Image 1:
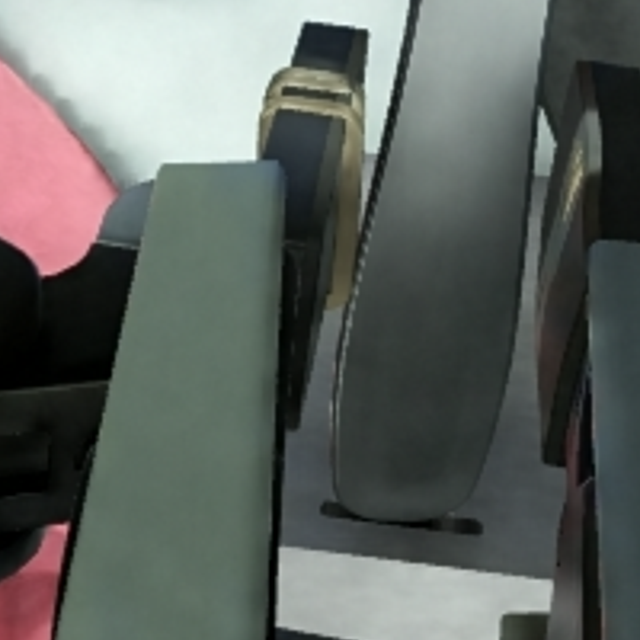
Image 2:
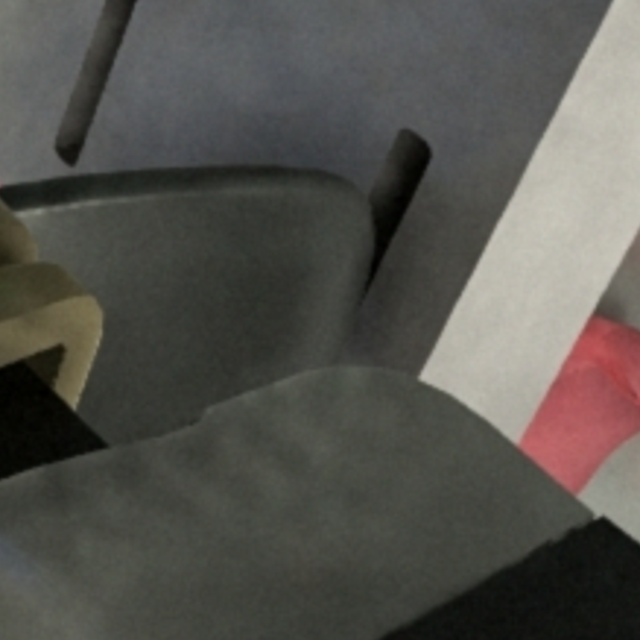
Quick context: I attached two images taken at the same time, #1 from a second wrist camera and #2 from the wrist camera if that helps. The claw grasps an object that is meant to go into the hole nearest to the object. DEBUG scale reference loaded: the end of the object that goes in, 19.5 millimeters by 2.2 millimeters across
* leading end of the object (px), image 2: (351, 296)
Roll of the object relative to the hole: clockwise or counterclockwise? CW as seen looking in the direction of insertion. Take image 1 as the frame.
counterclockwise
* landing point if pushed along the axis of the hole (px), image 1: (396, 526)
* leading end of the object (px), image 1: (397, 517)
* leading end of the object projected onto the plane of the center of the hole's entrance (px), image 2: (366, 294)
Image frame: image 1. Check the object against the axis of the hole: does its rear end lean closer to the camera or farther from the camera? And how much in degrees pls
1 degree closer
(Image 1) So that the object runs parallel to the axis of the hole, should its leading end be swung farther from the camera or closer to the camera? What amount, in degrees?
1 degree closer
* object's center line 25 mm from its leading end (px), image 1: (425, 353)
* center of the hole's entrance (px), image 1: (401, 518)
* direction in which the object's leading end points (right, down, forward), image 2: [0.70, -0.09, 0.70]
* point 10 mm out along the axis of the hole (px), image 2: (241, 290)
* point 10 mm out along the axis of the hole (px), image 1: (412, 455)
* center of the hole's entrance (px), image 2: (354, 271)
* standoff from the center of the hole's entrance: 1 mm
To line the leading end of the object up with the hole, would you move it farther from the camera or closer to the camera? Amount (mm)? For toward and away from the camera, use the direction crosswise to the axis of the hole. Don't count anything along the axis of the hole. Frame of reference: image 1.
2 mm farther
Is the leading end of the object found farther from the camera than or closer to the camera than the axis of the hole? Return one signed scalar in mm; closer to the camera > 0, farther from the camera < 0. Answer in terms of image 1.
+2
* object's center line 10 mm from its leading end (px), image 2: (238, 319)
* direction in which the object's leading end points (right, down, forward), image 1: [-0.12, 0.88, 0.46]
